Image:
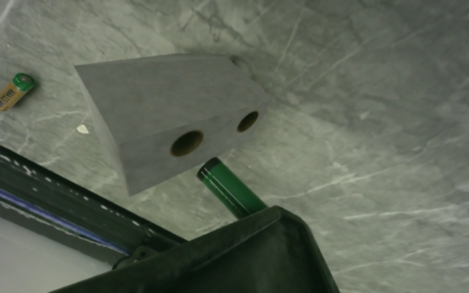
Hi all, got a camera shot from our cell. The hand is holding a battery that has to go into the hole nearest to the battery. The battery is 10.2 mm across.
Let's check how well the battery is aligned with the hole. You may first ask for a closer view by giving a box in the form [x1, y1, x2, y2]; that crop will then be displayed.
[110, 100, 270, 260]
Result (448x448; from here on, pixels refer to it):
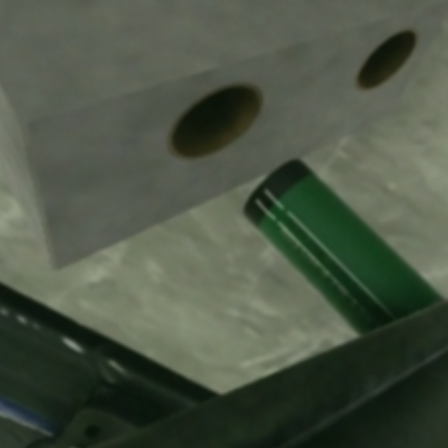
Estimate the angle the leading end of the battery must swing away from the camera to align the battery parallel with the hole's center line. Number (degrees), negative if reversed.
6
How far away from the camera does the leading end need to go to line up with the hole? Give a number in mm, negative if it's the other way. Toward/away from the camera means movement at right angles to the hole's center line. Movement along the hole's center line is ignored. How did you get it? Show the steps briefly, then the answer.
Leading end at [269, 184], hole at [217, 122]
Gap along the axis ≈ 7.5 mm
Pushed straight in, it lands at [237, 142]
Its miss has a component of 27.6 px farther from the camera
Scale that way ≈ 3.83 px/mm
Offset = 27.6 / 3.83 = 7.2 mm
=> -7.2
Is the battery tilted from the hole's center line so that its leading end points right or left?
Left
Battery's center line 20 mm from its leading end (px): [384, 299]
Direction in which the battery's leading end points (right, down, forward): [-0.72, -0.66, 0.22]
